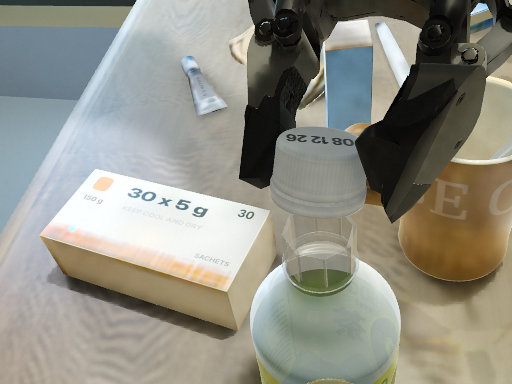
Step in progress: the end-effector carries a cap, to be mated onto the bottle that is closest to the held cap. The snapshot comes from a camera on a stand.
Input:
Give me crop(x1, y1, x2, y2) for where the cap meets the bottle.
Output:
crop(230, 110, 400, 280)
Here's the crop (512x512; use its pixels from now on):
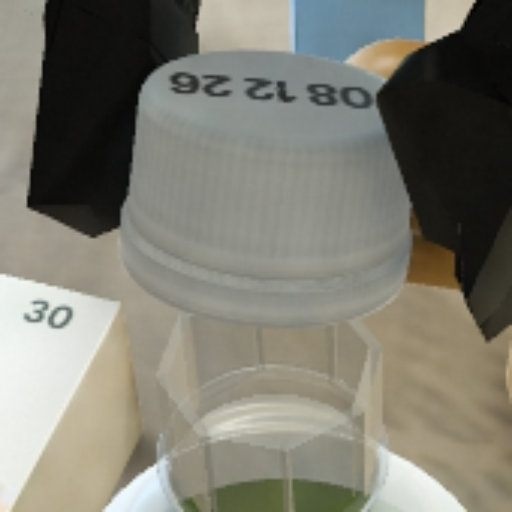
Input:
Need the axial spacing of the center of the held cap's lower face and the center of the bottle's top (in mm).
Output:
15 mm
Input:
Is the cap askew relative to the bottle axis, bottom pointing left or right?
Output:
Left
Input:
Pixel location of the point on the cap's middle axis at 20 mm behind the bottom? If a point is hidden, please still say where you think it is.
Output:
(280, 100)
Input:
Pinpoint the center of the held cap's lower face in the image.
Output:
(259, 267)
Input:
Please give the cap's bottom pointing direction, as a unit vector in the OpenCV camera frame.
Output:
[-0.07, 0.90, 0.42]
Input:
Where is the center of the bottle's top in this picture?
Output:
(268, 361)
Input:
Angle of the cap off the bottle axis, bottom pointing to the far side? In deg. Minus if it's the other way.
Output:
-20.8
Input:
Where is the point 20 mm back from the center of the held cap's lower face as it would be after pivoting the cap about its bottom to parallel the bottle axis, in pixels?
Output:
(250, 135)
